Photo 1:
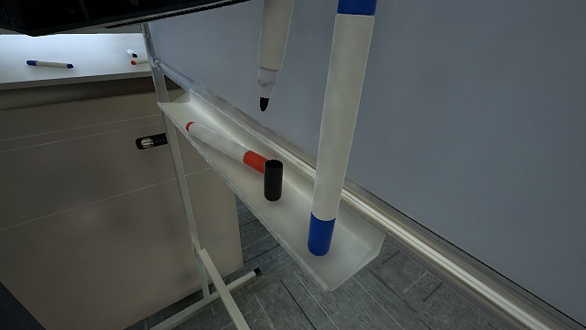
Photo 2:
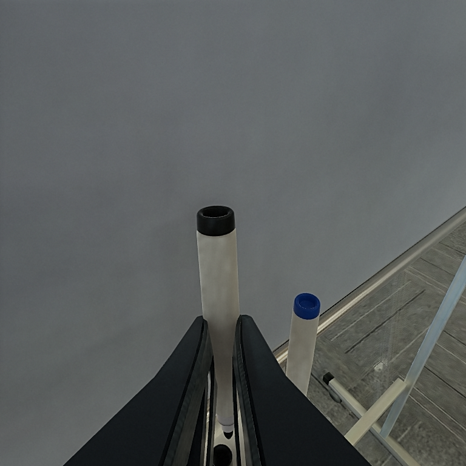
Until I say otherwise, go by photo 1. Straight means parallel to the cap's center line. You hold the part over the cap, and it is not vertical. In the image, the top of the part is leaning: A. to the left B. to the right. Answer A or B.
B
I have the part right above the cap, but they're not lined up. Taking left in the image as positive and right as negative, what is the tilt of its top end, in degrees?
-10°
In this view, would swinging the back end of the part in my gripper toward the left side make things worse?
No
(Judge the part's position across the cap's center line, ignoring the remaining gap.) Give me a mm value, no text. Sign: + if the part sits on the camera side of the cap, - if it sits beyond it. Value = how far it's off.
4.4
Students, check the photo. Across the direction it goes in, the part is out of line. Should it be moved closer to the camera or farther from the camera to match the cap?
Farther
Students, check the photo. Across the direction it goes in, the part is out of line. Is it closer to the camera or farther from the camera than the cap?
Closer
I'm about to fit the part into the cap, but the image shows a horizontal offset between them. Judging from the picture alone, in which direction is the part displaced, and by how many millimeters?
Left, 5.0 mm.
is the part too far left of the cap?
yes
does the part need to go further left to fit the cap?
no
